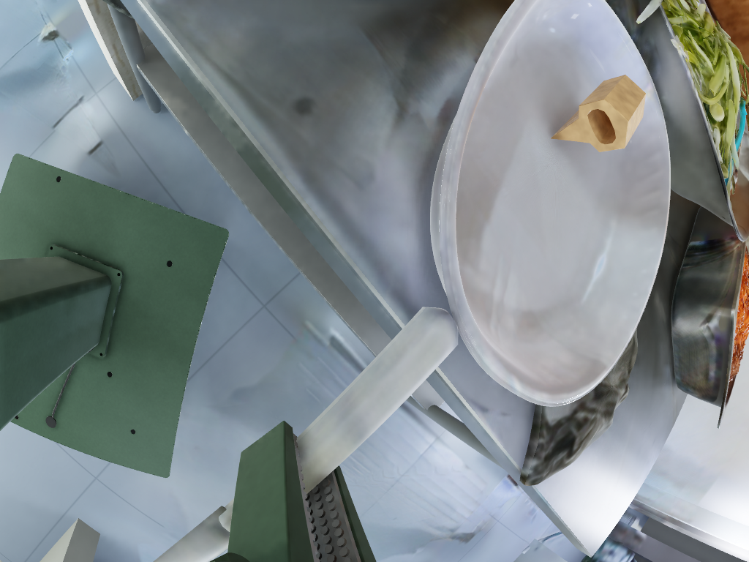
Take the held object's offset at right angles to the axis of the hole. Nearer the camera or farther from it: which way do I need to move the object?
Nearer the camera.

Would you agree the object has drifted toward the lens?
No

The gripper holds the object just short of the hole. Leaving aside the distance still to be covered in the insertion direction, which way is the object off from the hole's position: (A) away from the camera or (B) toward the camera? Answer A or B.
A

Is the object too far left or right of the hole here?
right

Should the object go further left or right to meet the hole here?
left

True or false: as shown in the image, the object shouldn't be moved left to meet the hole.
False
